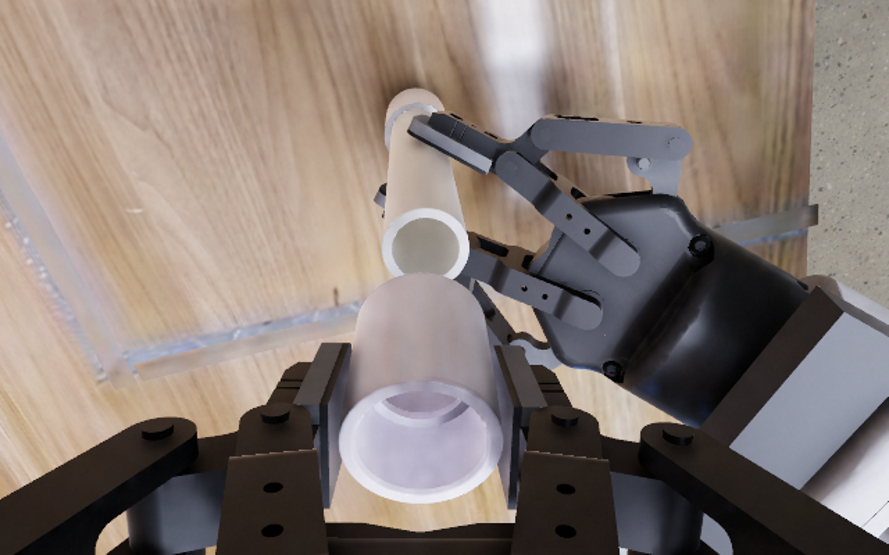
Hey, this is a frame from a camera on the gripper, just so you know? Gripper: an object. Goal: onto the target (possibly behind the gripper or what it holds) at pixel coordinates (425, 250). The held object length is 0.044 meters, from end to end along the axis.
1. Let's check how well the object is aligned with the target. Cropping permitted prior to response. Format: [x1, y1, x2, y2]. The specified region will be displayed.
[220, 125, 650, 555]
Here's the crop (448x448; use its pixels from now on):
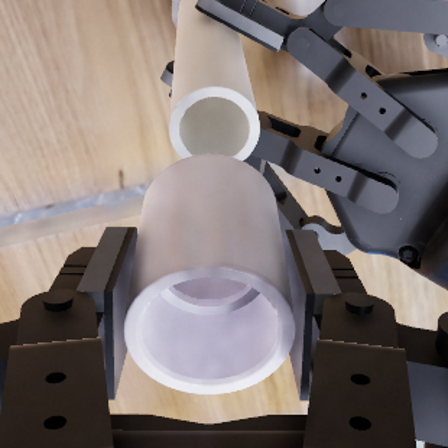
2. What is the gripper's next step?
Swing the object's back end 3° to the near side, pivoting on its leading end. Shift the object 2.3 mm right and 7.6 mm to the near side. Then push it straight on.
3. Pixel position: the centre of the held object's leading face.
[209, 211]
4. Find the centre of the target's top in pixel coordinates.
[214, 130]
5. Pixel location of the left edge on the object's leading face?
[143, 214]
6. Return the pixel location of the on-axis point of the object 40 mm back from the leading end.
[209, 321]
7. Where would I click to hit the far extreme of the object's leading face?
[212, 265]
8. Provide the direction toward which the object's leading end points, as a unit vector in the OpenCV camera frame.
[-0.03, -0.48, 0.87]
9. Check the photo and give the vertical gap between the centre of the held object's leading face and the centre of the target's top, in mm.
33.8 mm
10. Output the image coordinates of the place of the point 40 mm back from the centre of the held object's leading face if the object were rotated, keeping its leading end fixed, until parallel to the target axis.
[213, 313]
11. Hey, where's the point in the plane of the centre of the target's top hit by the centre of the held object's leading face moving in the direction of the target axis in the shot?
[207, 154]
